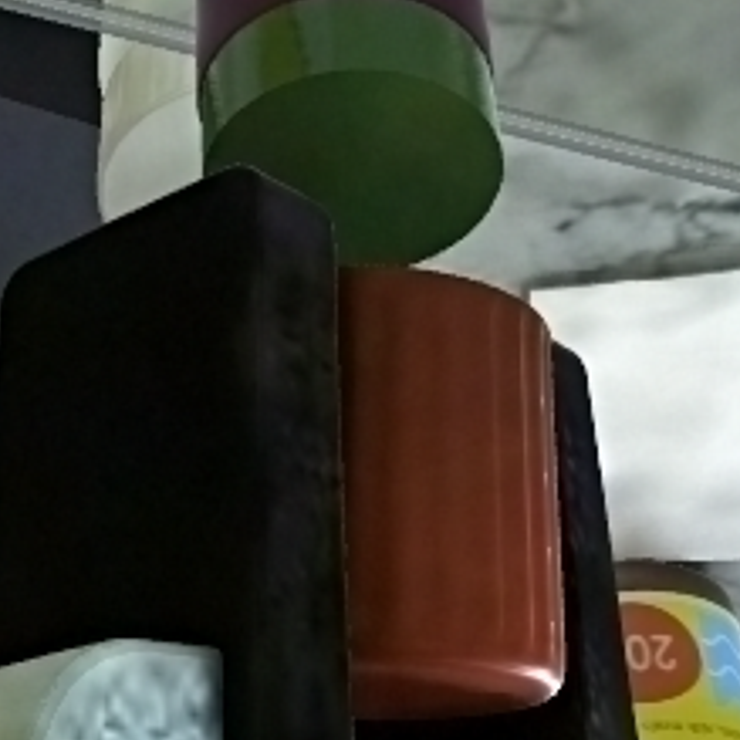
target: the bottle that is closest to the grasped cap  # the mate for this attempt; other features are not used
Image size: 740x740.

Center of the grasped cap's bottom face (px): (359, 338)
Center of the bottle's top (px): (352, 181)
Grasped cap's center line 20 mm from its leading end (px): (355, 661)
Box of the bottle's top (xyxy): [200, 69, 504, 278]
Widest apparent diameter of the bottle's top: 304 px
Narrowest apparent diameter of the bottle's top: 206 px
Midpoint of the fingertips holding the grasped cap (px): (306, 314)
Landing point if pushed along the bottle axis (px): (349, 196)
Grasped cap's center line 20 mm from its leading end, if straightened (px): (380, 629)
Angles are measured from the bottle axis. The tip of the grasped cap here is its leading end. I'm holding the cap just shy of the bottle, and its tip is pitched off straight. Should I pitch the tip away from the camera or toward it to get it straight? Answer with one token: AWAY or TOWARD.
AWAY
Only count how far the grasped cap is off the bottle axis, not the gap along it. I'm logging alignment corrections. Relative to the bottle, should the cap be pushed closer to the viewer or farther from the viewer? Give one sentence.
It should be pushed closer to the viewer.
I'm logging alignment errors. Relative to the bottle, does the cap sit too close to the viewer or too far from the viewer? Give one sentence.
It sits too far from the viewer.
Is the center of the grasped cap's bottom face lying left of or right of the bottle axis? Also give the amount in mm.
Left, 0.3 mm
